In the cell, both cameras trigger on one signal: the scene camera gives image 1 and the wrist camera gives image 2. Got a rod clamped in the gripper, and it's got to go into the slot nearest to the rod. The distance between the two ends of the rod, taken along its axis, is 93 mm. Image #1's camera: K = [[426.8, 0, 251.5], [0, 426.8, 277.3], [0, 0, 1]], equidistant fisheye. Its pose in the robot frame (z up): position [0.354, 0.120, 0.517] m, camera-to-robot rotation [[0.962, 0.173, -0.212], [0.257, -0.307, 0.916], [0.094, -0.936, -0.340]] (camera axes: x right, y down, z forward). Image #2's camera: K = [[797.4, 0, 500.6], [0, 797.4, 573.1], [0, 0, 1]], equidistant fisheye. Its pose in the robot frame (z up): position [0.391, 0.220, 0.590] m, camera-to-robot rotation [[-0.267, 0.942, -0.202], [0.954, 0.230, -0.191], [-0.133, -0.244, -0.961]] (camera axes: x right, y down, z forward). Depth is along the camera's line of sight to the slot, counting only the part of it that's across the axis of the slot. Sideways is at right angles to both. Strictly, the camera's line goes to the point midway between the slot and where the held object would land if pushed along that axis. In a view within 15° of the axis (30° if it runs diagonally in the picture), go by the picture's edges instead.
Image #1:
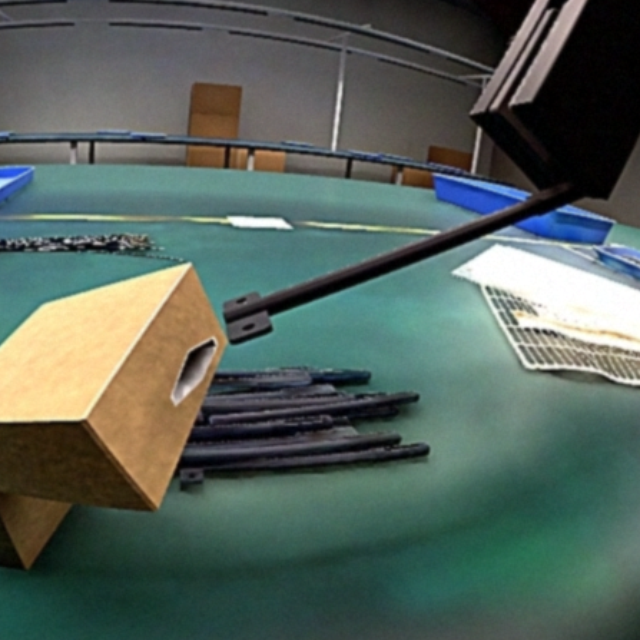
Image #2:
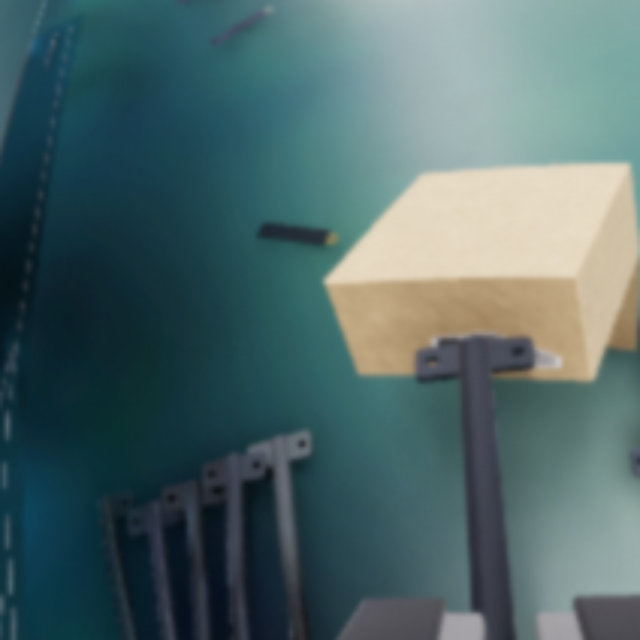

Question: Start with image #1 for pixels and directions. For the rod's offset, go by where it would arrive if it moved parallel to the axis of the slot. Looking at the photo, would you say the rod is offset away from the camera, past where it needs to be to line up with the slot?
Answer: No

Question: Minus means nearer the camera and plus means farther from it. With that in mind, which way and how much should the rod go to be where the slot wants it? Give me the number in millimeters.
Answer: +3 mm

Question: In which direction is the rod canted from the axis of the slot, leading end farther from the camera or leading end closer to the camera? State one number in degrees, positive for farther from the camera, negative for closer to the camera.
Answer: -19

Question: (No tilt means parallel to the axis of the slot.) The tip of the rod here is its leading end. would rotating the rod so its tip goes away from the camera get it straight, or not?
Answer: yes

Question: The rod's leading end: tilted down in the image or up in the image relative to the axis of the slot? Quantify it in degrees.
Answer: 9° down

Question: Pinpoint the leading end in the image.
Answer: (225,321)

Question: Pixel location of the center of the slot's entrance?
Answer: (195,365)

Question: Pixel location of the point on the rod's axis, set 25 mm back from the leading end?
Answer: (356,274)

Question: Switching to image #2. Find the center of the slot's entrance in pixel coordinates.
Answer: (494,349)

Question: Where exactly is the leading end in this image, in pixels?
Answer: (473,343)

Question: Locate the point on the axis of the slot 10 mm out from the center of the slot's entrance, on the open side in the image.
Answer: (475,385)

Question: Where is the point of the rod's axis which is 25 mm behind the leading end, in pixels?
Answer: (481,452)

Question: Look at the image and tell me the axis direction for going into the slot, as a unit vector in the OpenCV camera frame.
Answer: [0.30, -0.76, 0.57]

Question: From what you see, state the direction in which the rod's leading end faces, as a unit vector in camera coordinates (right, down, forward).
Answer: [-0.07, -0.78, 0.62]

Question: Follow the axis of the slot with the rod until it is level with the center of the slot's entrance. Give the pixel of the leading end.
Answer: (491,311)

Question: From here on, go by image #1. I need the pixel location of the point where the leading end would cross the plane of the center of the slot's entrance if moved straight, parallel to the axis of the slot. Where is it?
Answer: (180,330)
